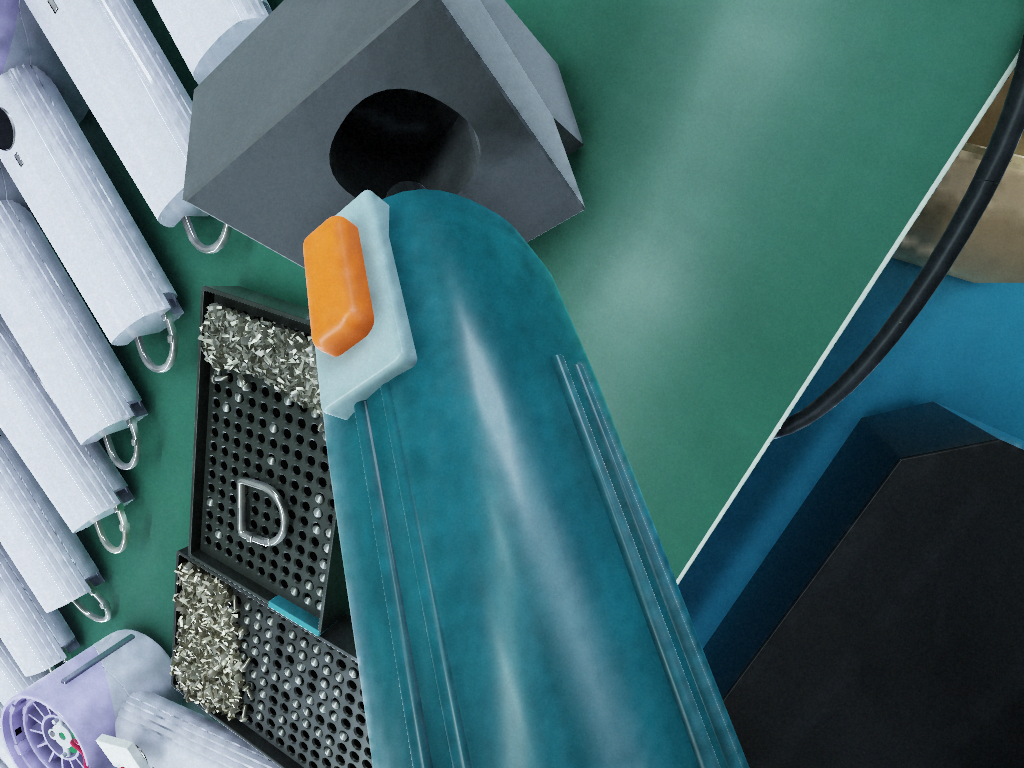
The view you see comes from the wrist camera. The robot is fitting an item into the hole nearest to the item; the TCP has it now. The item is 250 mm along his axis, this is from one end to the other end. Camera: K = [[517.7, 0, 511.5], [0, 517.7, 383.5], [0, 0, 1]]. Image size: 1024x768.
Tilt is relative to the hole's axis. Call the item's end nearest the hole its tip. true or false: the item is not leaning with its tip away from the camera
false

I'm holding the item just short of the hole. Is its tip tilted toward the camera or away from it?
Away from the camera.

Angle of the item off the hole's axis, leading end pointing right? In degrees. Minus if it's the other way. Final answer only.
-4

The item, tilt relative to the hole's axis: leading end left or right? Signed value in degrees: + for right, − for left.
-4

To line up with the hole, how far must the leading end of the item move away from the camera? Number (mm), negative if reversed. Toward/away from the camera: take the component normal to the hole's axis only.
-7.2

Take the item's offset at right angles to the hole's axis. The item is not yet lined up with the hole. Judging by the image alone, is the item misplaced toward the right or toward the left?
Toward the left

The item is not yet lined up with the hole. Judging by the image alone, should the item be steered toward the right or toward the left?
Toward the right
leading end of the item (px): (407, 199)
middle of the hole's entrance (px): (406, 160)
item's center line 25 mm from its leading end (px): (431, 287)
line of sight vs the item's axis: 38°
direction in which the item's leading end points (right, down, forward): [-0.27, -0.82, 0.51]
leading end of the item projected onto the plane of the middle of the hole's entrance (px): (406, 189)
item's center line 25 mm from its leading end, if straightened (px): (422, 298)
